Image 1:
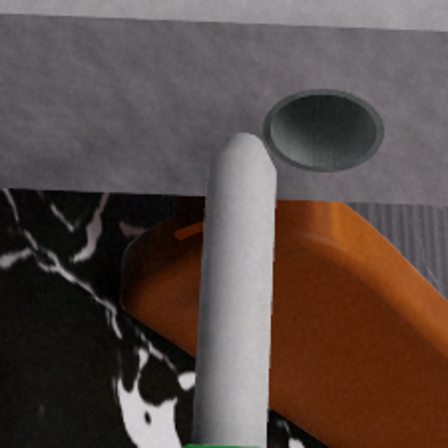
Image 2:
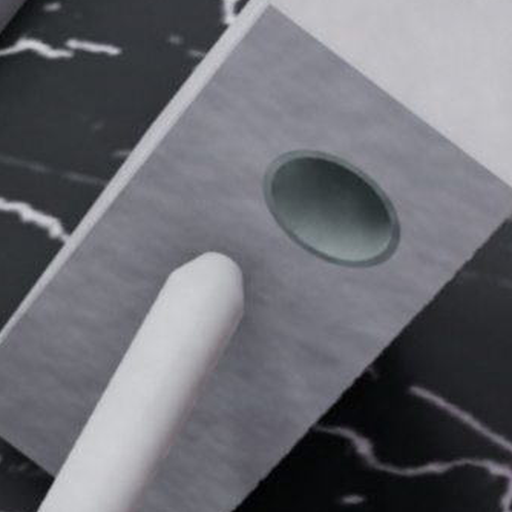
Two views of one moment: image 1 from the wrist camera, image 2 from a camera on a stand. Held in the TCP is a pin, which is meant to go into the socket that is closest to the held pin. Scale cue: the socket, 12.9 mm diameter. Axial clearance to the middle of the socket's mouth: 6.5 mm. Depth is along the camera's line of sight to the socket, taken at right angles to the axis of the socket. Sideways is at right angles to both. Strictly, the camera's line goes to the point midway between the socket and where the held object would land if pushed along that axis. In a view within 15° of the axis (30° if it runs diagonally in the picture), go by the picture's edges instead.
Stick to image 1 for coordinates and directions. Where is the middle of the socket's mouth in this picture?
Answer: (323, 132)

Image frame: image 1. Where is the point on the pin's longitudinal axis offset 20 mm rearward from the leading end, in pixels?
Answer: (236, 293)

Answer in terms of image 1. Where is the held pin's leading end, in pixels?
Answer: (243, 143)

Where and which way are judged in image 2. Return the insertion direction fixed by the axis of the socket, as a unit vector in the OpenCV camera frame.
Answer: [0.45, -0.64, 0.62]

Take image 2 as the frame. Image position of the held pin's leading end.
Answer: (221, 268)

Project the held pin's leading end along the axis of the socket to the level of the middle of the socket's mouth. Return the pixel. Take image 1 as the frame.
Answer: (245, 100)

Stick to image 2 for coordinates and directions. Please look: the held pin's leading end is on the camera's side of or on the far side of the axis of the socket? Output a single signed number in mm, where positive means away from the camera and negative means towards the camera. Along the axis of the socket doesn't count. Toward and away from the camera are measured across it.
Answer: 9.0

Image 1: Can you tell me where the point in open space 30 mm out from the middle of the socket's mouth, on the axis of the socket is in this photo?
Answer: (316, 340)

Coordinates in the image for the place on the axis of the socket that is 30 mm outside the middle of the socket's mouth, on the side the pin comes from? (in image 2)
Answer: (190, 417)

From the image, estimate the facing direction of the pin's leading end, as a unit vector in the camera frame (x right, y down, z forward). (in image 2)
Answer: [0.38, -0.68, 0.62]

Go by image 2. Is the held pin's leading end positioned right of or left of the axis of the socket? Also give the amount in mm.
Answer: 5.6 mm left

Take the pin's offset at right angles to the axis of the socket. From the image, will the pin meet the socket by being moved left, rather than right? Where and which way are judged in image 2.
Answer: No

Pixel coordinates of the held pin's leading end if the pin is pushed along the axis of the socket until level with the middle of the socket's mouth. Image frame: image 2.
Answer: (250, 225)

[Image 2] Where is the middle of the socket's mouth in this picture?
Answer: (331, 209)

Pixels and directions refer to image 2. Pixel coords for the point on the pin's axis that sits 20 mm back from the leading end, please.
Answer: (140, 414)

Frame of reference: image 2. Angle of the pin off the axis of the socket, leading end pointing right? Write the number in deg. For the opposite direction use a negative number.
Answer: -5

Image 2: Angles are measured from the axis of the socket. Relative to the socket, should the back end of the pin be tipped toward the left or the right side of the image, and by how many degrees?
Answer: Toward the left side, 5 degrees

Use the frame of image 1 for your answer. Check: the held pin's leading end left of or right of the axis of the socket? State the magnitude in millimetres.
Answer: 9.5 mm left

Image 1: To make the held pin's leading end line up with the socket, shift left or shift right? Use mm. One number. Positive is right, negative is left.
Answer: 9.5
